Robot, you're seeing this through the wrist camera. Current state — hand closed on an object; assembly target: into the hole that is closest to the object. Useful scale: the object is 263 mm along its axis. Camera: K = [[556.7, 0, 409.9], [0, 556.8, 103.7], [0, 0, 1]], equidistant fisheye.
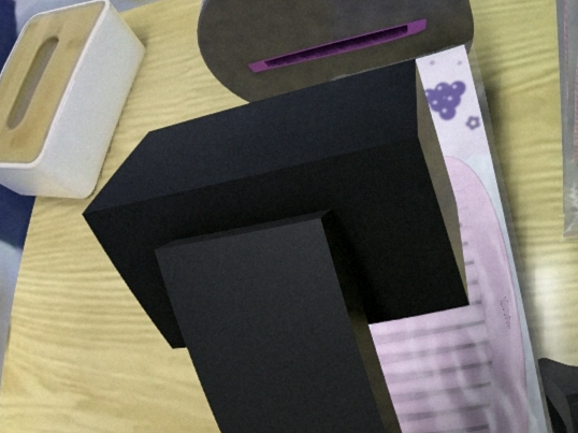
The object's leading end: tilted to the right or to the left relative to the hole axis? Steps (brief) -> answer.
Leading end at [398, 59]
50 mm back along its center line: [417, 167]
If it were straight, that would be at [410, 165]
The difference has a component of 8.1 px to the right
At about 2.66 px/mm, that's 8.1 / 2.66 = 3.0 mm
Its rear end leans asin(3.0 / 50) = 3° that way, so its leading end points to the left
Final answer: Left
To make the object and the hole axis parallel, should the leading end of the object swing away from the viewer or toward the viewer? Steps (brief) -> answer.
Leading end at [398, 59]
50 mm back along its center line: [417, 167]
If it were straight, that would be at [410, 165]
The difference has a component of 3.0 px away from the viewer
At about 1.21 px/mm, that's 3.0 / 1.21 = 2.5 mm
Its rear end leans asin(2.5 / 50) = 3° that way, so its leading end points toward the viewer
Final answer: Away
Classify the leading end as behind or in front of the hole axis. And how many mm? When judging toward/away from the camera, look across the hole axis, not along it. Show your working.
Leading end at [398, 59], hole at [335, 47]
Gap along the axis ≈ 10.1 mm
Pushed straight in, it lands at [397, 41]
Its miss has a component of 2.9 px toward the viewer
Scale that way ≈ 1.47 px/mm
Offset = 2.9 / 1.47 = 2.0 mm
Final answer: In front, 2.0 mm
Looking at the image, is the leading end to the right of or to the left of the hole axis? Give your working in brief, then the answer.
Leading end at [398, 59], hole at [335, 47]
Gap along the axis ≈ 10.1 mm
Pushed straight in, it lands at [397, 41]
Its miss has a component of 61.5 px to the right
Scale that way ≈ 2.31 px/mm
Offset = 61.5 / 2.31 = 26.6 mm
Final answer: Right
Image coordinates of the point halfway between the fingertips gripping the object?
[455, 397]
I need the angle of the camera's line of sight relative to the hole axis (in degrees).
51°
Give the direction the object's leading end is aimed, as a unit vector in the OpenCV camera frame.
[-0.15, -0.85, 0.50]
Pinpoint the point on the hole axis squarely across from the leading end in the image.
[336, 66]
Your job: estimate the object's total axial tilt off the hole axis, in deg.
4°
